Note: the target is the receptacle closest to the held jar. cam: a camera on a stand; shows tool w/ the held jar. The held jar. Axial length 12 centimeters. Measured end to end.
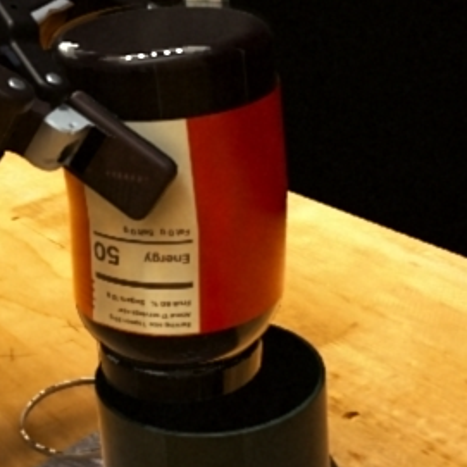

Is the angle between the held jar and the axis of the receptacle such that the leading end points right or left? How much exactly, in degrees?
1 degree left
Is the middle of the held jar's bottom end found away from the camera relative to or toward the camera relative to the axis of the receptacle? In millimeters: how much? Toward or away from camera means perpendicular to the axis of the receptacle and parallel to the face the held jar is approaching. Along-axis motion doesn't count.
2.3 mm away
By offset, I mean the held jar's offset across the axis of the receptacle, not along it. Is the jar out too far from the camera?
Yes
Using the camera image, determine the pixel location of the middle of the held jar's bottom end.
(179, 358)
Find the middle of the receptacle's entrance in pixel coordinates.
(207, 370)
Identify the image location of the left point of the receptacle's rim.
(98, 377)
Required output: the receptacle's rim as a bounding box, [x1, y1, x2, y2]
[98, 318, 320, 432]
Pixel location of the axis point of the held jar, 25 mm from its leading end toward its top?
(174, 294)
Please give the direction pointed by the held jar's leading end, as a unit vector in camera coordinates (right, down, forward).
[0.10, 0.93, 0.35]
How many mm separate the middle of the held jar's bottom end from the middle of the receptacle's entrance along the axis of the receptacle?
3.9 mm
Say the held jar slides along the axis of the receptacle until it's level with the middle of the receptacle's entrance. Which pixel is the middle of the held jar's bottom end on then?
(180, 368)
